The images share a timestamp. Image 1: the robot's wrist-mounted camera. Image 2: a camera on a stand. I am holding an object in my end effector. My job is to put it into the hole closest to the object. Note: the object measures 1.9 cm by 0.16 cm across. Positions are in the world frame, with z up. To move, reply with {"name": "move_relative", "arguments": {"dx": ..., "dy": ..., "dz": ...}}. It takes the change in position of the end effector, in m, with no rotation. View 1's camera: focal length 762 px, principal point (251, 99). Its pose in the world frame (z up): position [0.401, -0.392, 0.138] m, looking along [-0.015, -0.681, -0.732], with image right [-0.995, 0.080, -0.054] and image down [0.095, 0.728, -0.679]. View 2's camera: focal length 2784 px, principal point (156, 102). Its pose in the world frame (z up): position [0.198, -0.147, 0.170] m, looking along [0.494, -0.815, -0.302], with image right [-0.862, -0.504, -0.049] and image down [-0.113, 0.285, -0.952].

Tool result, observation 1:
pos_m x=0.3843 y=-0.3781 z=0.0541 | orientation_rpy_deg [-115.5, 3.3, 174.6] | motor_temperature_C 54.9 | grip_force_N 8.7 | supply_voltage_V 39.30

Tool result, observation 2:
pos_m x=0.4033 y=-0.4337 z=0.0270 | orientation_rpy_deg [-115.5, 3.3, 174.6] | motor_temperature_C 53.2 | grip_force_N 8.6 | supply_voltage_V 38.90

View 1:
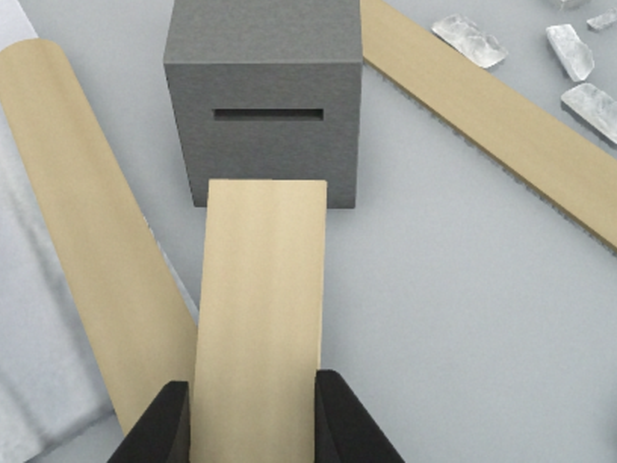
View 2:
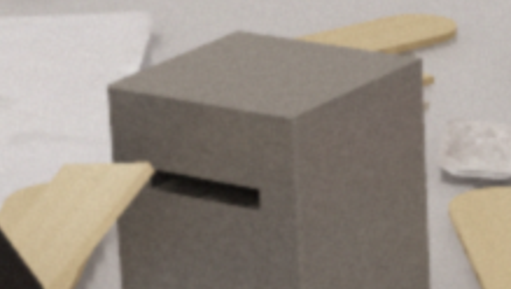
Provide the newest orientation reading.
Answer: [-115.5, 3.3, 174.6]

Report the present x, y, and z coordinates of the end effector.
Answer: x=0.4033 y=-0.4337 z=0.0270
